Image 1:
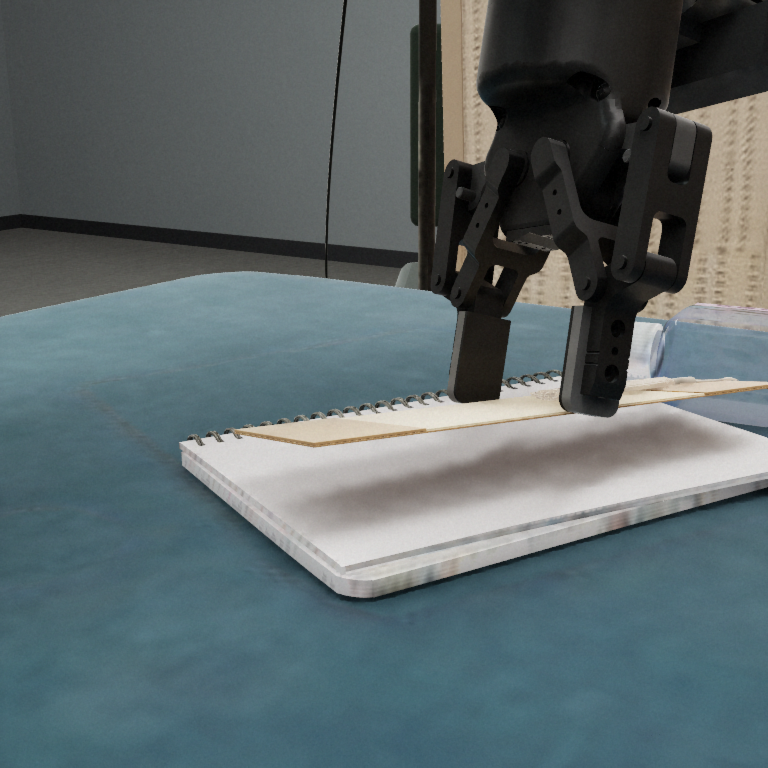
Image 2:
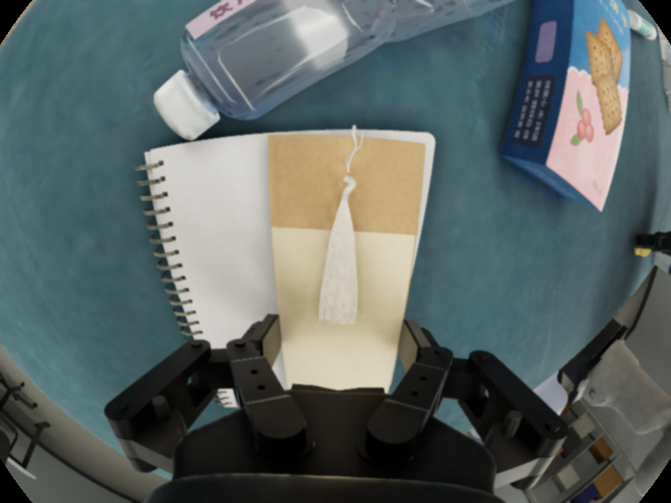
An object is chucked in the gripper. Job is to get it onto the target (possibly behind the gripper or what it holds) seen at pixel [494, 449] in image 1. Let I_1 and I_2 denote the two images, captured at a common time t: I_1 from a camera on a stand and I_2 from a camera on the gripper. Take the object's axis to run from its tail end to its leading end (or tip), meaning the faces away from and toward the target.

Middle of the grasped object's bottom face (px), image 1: (527, 408)
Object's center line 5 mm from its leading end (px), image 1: (527, 396)
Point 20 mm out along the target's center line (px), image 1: (495, 402)
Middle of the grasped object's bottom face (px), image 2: (340, 331)
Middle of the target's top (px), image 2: (300, 310)
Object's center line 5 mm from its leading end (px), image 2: (340, 337)
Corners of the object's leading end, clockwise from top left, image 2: (268, 129), (425, 133), (378, 429), (293, 425)
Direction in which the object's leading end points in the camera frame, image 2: [0.05, -0.37, 0.93]
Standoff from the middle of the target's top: 23.1 mm
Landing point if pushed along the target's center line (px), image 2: (334, 307)
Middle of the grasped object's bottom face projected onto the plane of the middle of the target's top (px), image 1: (526, 465)

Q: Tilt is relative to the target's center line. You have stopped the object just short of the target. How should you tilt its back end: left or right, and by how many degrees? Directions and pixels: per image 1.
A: Right, 5°

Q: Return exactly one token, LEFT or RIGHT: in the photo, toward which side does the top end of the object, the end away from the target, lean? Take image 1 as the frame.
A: LEFT

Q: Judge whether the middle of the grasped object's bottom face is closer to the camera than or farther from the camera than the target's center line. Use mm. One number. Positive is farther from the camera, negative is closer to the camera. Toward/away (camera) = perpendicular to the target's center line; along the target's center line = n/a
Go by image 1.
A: -17.3

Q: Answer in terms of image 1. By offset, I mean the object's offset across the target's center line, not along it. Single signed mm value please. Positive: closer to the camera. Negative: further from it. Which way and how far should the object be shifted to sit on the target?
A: -17.3

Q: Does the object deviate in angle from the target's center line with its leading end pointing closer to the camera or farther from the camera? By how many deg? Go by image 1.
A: Closer, 11°

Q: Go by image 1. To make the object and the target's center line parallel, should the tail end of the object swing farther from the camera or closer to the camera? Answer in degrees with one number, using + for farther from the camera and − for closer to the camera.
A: -11

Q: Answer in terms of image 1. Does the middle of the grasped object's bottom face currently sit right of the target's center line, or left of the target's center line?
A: Right

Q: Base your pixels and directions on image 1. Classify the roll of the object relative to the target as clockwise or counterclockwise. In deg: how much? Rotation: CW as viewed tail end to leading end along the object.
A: Clockwise, 1°

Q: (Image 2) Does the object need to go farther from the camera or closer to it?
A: Closer to the camera, by 2.6 mm.

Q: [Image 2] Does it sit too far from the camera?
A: Yes.
